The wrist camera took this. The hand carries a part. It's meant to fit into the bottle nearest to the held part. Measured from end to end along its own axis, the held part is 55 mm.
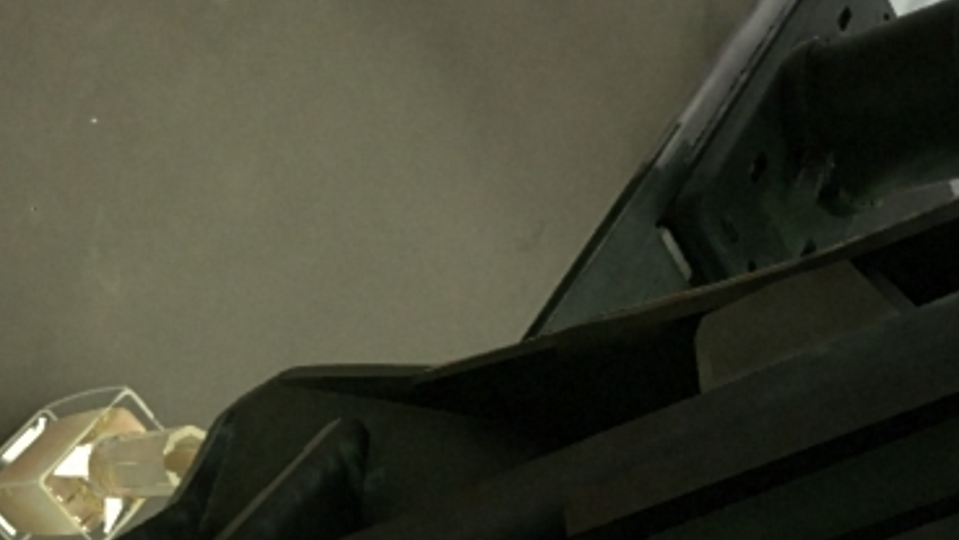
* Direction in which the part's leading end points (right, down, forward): [-0.55, 0.02, 0.84]
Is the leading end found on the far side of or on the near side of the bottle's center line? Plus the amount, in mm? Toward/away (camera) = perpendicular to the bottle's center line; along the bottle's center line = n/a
Near side, 5.9 mm
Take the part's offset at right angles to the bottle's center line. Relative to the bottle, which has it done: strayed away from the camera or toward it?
toward
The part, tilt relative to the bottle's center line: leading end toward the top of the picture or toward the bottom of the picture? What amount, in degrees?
Up, 5 degrees
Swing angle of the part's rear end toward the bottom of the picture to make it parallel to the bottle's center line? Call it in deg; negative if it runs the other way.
-5
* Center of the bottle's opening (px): (191, 458)
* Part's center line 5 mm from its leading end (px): (182, 460)
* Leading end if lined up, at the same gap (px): (198, 458)
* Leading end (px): (167, 459)
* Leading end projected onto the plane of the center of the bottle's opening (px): (160, 460)
